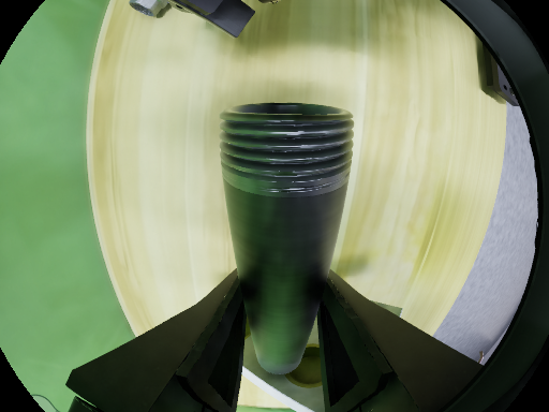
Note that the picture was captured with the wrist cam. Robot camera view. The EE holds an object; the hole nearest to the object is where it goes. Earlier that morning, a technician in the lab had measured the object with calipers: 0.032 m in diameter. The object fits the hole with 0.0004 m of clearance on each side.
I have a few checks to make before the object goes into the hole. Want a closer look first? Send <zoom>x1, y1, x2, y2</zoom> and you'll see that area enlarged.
<zoom>160, 192, 380, 412</zoom>
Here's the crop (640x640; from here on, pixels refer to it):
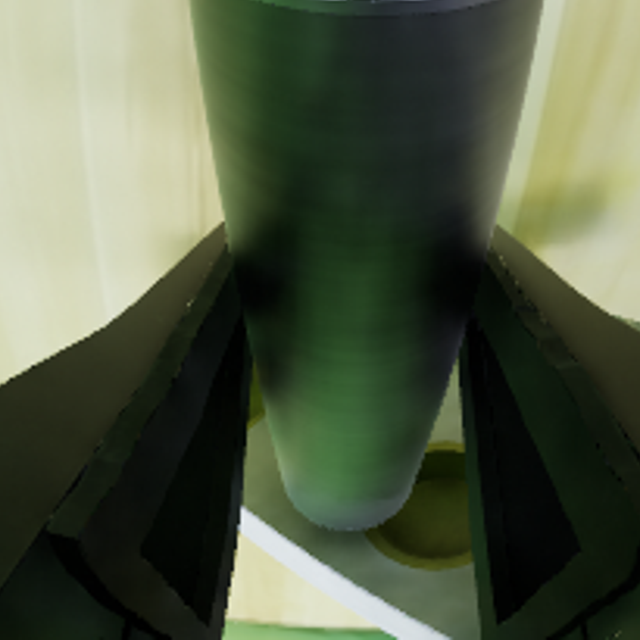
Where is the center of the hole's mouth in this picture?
(439, 502)
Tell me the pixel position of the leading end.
(348, 471)
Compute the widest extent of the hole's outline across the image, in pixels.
137 px
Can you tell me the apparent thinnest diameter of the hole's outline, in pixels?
108 px
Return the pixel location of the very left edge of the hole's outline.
(371, 513)
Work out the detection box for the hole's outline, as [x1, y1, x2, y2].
[371, 450, 507, 559]
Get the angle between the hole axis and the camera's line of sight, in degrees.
29°
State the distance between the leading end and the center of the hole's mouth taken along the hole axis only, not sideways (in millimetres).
6 mm
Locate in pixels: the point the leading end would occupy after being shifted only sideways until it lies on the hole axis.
(438, 489)
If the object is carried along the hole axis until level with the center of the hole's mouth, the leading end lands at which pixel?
(351, 484)
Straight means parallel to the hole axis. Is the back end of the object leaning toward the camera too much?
Yes
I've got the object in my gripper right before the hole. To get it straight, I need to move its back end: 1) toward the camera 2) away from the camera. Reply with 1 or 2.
2
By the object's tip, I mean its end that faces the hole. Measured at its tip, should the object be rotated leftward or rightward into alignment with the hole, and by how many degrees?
Rightward, 7°
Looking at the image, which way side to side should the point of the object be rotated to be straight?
Right
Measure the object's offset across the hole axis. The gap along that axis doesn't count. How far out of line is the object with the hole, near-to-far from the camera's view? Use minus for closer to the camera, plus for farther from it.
+10 mm
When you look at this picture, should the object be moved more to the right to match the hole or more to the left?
right
